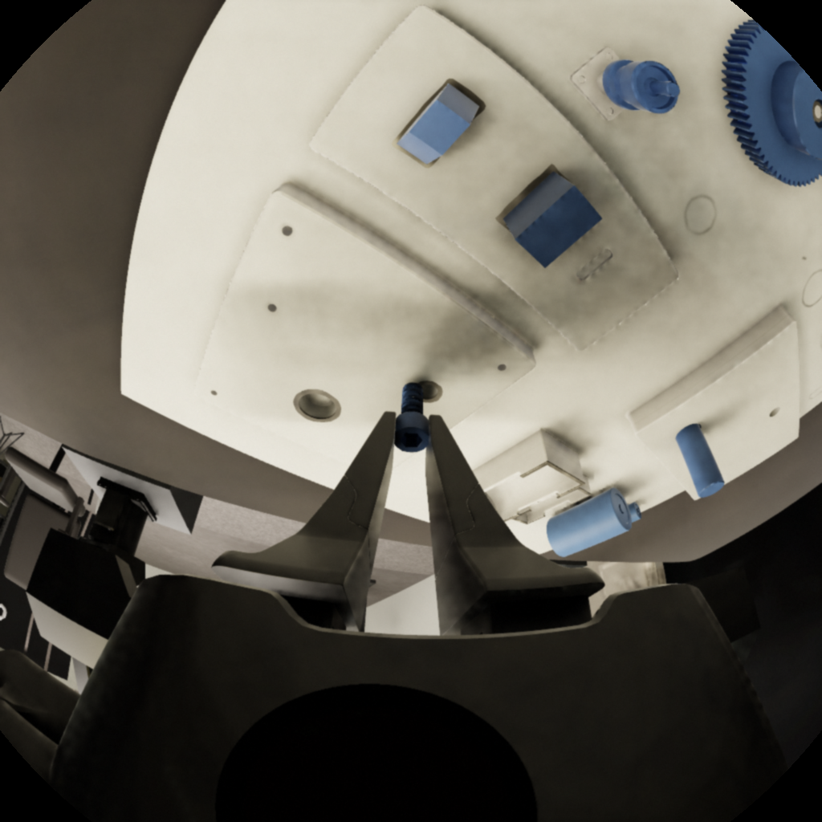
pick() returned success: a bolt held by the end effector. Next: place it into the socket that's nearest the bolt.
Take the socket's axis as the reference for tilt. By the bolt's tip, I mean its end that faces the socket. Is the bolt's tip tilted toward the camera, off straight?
No.
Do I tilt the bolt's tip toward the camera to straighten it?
Yes.
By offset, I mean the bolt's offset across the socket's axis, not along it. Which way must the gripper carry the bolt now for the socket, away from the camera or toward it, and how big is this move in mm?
Away from the camera, 2.3 mm.
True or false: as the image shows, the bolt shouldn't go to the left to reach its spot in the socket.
True
